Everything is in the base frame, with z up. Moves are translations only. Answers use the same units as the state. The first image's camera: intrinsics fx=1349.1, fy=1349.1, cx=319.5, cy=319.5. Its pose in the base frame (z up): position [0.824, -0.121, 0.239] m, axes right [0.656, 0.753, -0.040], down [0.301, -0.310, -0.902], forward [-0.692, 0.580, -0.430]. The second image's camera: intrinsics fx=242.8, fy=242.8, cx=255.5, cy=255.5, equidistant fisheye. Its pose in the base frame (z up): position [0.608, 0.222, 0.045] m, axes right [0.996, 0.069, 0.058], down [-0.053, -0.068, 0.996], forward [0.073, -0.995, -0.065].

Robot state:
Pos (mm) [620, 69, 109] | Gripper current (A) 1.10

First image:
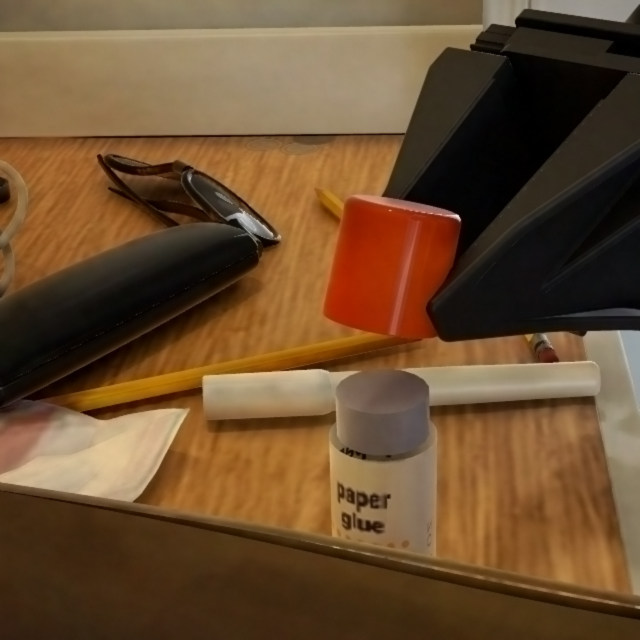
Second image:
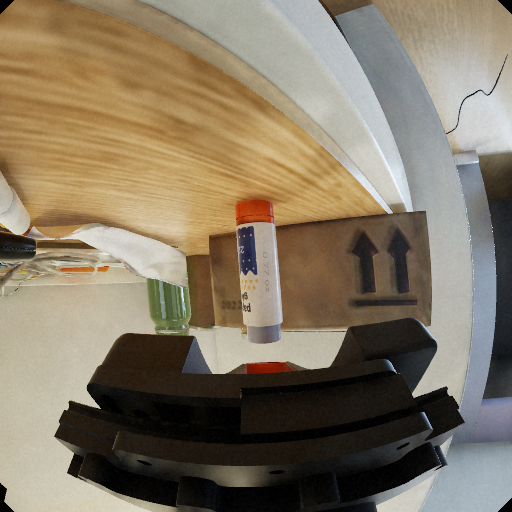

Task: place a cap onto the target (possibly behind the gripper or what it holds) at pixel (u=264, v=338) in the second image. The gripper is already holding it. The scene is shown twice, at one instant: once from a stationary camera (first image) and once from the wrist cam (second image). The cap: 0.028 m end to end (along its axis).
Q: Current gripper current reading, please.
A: 1.10 A

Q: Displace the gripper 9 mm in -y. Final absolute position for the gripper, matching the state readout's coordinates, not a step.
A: [620, 60, 109]
